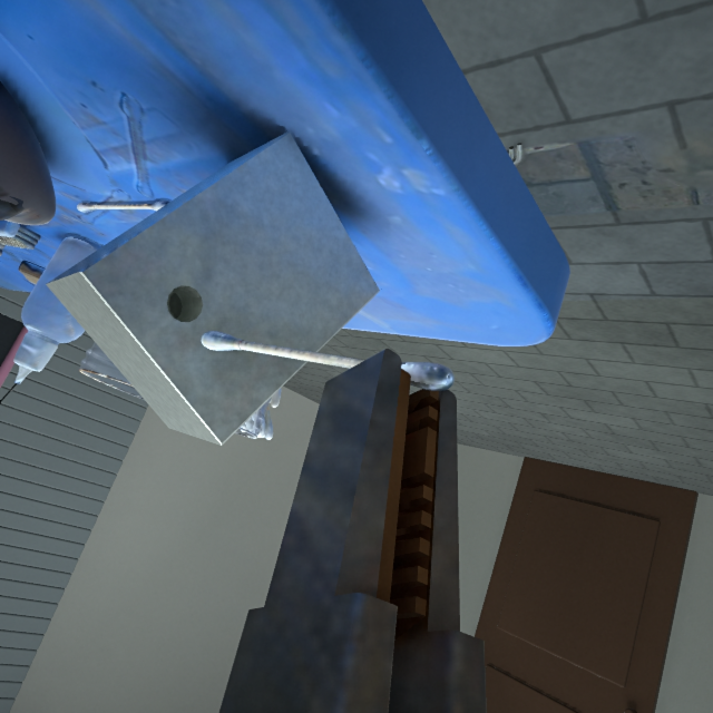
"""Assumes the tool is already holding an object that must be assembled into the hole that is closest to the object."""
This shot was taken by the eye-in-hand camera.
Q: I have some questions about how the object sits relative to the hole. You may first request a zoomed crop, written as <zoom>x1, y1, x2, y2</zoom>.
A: <zoom>130, 220, 330, 420</zoom>
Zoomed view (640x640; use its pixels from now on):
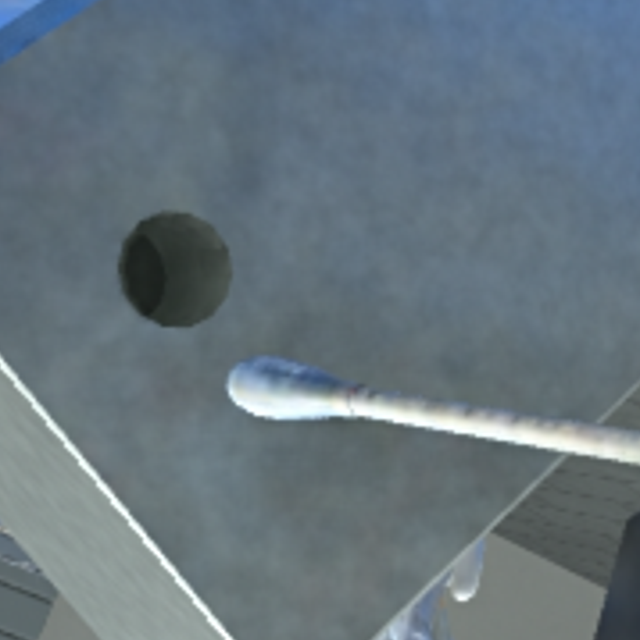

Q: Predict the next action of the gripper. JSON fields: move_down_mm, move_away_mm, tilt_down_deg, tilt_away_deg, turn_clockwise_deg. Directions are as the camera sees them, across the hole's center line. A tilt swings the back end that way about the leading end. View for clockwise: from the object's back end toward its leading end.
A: {"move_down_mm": -8.8, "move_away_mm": -2.7, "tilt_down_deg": -6, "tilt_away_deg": -9, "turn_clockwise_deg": 0}

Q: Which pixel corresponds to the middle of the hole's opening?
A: (176, 269)

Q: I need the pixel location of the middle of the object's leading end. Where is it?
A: (240, 381)

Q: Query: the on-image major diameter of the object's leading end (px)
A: 51 px

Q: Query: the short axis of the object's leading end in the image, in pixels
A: 43 px

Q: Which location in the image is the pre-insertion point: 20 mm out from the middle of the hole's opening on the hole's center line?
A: (291, 255)

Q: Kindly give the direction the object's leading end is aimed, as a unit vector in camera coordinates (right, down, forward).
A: [-0.74, -0.12, 0.66]

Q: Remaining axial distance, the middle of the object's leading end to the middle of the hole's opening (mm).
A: 4.1 mm

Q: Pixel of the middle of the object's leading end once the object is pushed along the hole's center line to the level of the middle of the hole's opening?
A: (218, 381)
